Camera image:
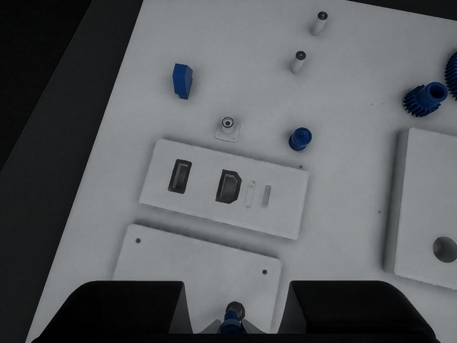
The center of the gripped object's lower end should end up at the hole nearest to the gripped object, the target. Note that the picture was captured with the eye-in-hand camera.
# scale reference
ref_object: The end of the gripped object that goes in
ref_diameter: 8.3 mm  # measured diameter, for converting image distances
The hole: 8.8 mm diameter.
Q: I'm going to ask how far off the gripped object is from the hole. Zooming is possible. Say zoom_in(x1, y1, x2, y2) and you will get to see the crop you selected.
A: zoom_in(170, 243, 270, 343)
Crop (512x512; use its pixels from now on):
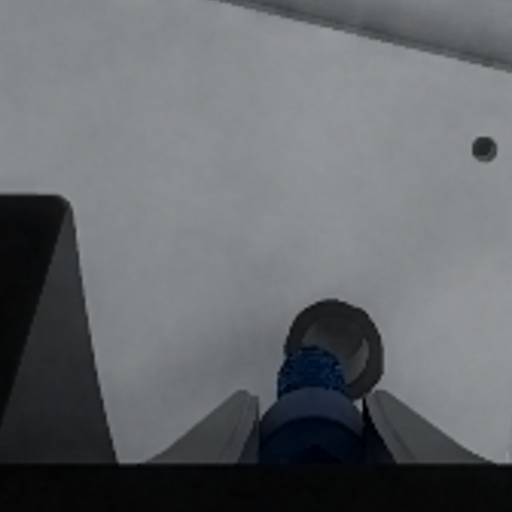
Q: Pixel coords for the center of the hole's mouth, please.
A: [334, 353]
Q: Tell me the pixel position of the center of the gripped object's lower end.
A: [311, 380]
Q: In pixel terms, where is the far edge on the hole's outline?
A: [335, 390]
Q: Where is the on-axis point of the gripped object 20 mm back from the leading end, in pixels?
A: [313, 449]
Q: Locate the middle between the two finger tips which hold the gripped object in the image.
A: [305, 426]
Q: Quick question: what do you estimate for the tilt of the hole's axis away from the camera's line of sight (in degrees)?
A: 17°
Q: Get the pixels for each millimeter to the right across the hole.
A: 7.7
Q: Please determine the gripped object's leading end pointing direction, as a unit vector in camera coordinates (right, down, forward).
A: [0.00, 0.19, 0.98]
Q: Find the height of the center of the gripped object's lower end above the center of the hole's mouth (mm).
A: 10 mm
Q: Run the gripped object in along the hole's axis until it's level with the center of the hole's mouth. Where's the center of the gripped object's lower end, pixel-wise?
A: [311, 353]
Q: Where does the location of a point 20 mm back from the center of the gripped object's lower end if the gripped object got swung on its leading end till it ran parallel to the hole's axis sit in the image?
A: [310, 447]
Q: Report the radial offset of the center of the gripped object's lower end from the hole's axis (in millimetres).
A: 3 mm
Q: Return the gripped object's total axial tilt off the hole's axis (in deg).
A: 1°
